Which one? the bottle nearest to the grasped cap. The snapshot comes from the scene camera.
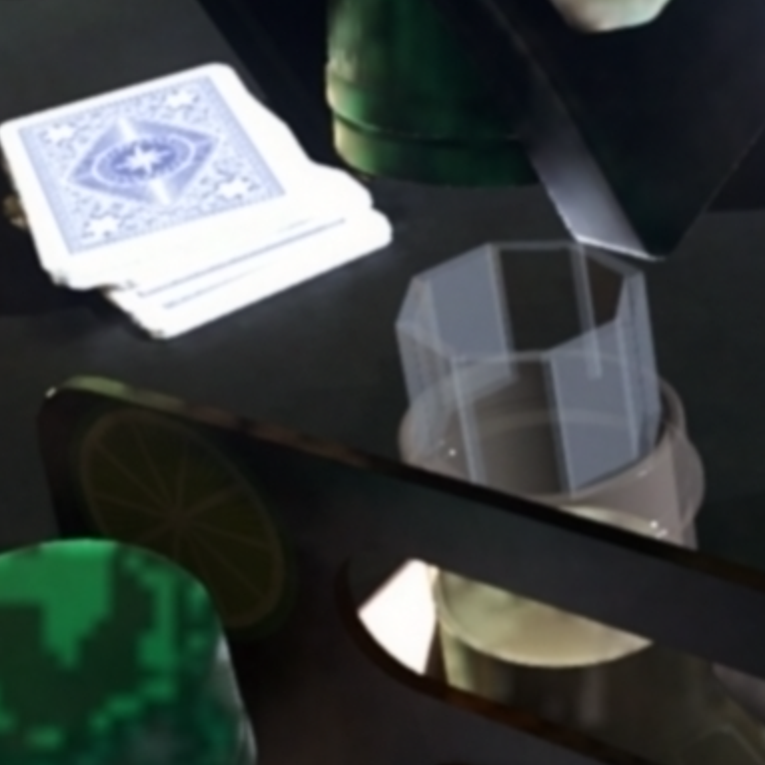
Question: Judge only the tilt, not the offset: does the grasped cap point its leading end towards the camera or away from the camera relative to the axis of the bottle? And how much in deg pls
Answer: 9° towards
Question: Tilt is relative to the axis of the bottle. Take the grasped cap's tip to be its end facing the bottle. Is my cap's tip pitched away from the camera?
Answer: No.
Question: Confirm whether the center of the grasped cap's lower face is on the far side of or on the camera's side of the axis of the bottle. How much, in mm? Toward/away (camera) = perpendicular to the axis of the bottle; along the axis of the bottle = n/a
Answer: 0.2 mm to the far side
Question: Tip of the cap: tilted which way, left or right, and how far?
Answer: 7° to the left
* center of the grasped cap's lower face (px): [491, 140]
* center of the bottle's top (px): [520, 299]
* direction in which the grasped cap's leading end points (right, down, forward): [0.11, 0.95, 0.29]
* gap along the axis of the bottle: 15.3 mm
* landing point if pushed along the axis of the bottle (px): [516, 298]
